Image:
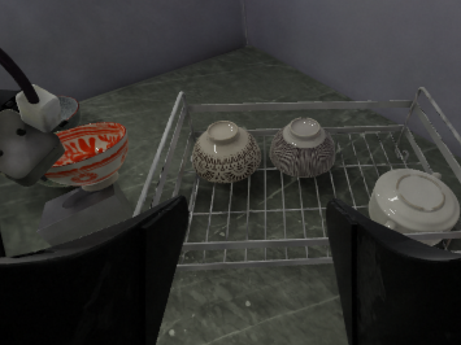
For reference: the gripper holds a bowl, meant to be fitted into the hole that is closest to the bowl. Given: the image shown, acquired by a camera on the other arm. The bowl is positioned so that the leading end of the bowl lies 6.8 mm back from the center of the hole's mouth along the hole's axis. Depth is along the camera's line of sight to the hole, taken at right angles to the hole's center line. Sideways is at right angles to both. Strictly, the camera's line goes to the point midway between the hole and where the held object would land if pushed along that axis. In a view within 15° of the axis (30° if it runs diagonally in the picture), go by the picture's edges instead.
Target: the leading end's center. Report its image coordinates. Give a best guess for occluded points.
[101, 181]
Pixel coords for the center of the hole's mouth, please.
[83, 195]
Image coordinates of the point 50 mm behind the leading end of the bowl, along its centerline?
[83, 151]
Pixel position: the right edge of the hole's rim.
[102, 185]
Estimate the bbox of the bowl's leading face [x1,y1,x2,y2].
[82, 171, 118, 191]
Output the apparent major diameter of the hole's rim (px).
46 px
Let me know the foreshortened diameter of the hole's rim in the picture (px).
13 px
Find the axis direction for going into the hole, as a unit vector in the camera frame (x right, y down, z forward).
[0.24, 0.82, 0.51]
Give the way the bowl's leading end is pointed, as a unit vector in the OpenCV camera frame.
[0.08, 0.80, 0.59]
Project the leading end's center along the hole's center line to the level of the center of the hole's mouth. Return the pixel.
[103, 184]
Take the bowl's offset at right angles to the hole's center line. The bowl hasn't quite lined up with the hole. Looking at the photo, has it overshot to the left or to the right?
It has overshot to the right.
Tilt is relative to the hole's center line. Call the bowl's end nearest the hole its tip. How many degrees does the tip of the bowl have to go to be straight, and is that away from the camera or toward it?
10°, toward the camera
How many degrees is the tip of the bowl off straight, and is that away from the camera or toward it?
10°, away from the camera
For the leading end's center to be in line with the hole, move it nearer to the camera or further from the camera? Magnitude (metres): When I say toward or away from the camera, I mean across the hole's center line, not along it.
Can't tell exactly from this view: probably between 0.0130 m nearer and 0.0090 m further. A closer look or another angle would help.
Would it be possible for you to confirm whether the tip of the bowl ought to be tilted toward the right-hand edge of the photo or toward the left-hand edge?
It ought to be tilted toward the right-hand edge.
